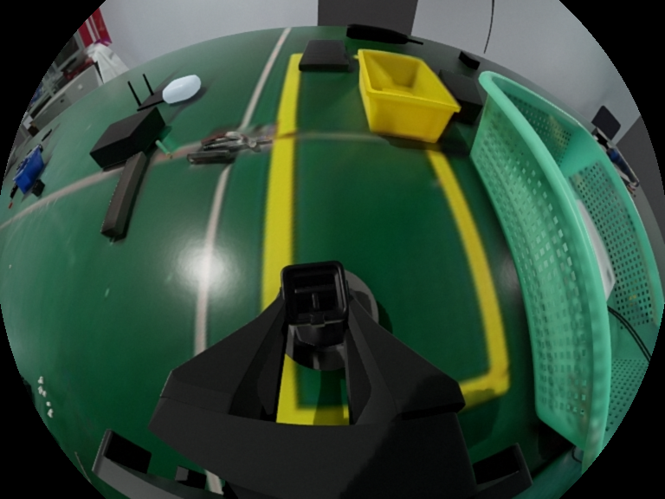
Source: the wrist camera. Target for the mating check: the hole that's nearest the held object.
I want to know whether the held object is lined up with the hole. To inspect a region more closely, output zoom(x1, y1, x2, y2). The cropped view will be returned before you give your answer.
zoom(230, 230, 370, 370)
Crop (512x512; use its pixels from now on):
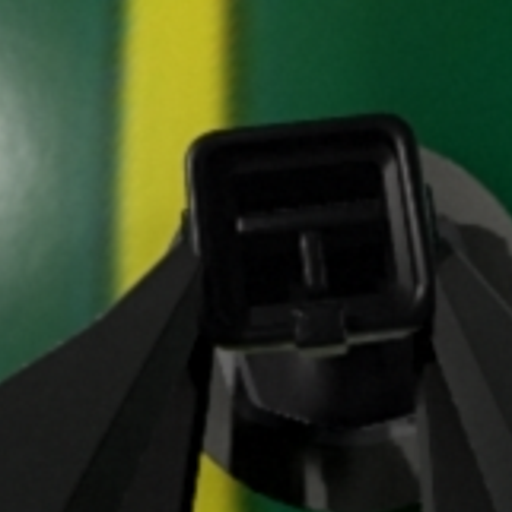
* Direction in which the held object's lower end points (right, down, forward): [-0.03, 0.40, 0.92]
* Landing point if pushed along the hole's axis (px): (315, 268)
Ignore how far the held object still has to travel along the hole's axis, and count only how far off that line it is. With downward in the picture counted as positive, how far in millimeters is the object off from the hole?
-7.9 mm
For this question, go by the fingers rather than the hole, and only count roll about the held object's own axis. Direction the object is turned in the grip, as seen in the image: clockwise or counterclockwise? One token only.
counterclockwise
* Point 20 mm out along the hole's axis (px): (352, 300)
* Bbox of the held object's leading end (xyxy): [217, 169, 418, 356]
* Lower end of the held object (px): (314, 261)
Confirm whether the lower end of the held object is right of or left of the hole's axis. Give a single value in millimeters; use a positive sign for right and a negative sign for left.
-5.3
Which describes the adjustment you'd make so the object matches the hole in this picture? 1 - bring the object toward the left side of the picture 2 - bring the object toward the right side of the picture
2
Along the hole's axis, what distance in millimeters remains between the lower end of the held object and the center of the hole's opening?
Hard to tell when looking along the axis: roughly 0 to 13 mm. A look from the side would settle it.
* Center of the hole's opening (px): (349, 318)
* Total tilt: 0.9°
